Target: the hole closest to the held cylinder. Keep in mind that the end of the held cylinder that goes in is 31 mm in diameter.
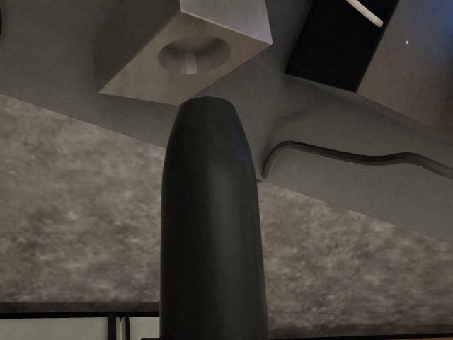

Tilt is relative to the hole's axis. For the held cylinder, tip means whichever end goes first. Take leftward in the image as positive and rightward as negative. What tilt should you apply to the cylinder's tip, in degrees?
5.3°
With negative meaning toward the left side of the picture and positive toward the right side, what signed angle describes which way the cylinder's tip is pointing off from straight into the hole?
+5.3°
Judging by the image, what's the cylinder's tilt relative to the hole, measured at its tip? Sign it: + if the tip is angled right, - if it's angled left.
5.3°
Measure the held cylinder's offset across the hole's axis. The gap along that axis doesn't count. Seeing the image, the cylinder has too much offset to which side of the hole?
The right
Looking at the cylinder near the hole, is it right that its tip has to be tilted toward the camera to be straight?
Yes
